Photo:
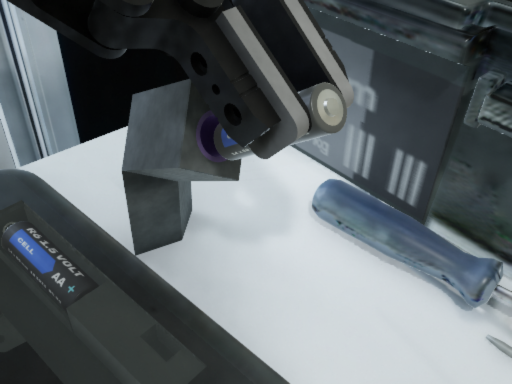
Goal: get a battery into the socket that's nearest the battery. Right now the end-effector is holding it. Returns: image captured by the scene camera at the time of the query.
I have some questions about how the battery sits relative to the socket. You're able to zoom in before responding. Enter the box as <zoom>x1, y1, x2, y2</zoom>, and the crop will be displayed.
<zoom>160, 30, 360, 230</zoom>
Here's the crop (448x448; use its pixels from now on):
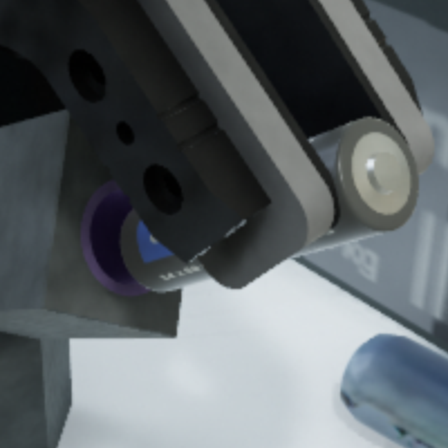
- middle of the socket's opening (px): [129, 237]
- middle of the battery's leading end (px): [155, 247]
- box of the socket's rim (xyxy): [90, 189, 166, 284]
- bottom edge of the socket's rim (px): [134, 284]
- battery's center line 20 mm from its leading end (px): [236, 221]
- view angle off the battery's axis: 36°
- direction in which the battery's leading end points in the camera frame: [-0.60, 0.10, 0.79]
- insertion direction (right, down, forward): [-0.67, -0.01, 0.75]
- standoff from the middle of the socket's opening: 5 mm
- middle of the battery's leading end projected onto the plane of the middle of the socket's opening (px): [137, 249]
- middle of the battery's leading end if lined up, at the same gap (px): [147, 235]
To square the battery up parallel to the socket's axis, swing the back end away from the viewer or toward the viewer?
away
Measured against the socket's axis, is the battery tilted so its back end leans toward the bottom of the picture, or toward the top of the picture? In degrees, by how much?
7° up
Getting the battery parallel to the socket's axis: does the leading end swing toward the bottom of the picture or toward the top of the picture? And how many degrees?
7° up
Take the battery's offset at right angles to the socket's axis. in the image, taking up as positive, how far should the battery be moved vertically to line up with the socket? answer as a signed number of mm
+2 mm
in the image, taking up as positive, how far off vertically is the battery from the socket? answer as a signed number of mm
-2 mm
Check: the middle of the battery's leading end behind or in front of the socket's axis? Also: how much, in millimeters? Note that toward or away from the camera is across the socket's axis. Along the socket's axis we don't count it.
1 mm behind
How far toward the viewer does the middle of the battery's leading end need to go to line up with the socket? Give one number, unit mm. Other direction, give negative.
1
